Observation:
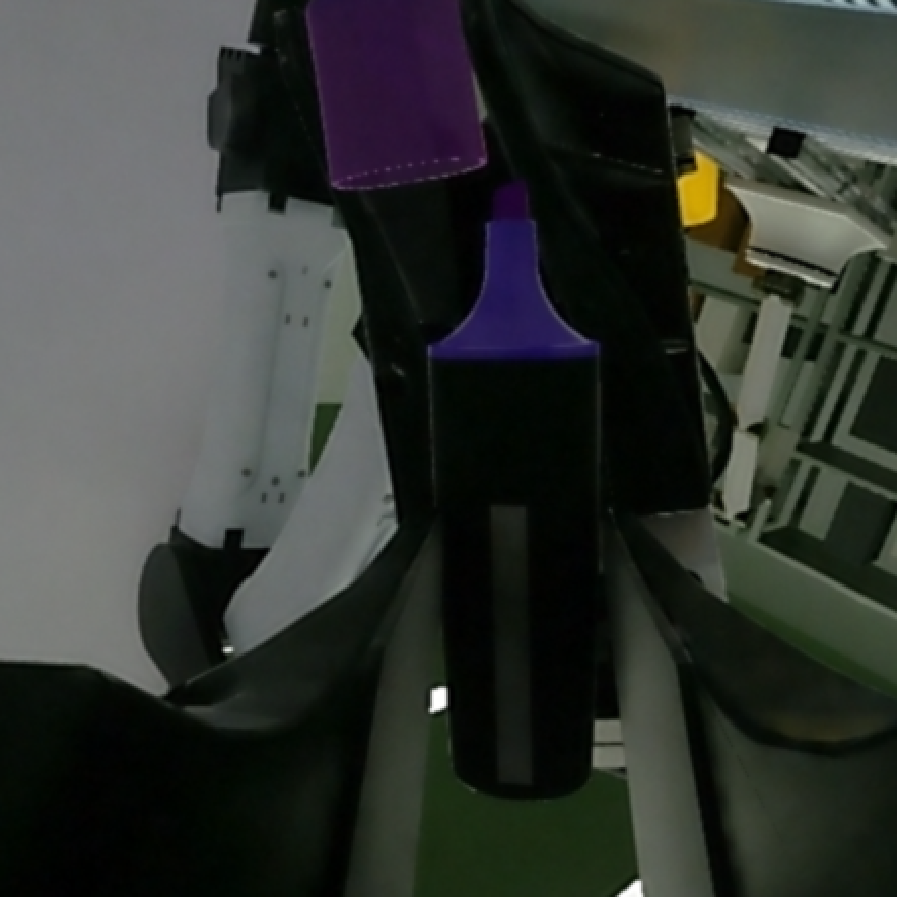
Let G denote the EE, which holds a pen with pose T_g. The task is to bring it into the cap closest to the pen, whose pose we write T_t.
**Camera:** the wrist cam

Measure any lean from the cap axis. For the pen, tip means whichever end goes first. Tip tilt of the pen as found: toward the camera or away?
As found, the tip is tilted 3° toward the camera.
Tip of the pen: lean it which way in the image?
Left
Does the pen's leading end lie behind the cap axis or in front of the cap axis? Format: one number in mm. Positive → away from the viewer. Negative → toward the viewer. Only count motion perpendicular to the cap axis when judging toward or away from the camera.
-11.8
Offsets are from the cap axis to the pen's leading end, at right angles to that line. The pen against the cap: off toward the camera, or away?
toward the camera
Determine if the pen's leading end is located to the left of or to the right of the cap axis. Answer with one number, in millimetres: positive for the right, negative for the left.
16.3
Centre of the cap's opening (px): (409, 174)
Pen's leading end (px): (510, 179)
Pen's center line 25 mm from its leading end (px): (513, 337)
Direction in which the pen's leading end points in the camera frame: [-0.02, -0.99, -0.12]
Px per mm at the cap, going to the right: 5.9
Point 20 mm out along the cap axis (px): (427, 290)
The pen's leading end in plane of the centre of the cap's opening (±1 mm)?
No
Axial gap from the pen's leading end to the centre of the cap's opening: 5.2 mm
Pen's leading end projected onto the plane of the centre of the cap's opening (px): (505, 146)
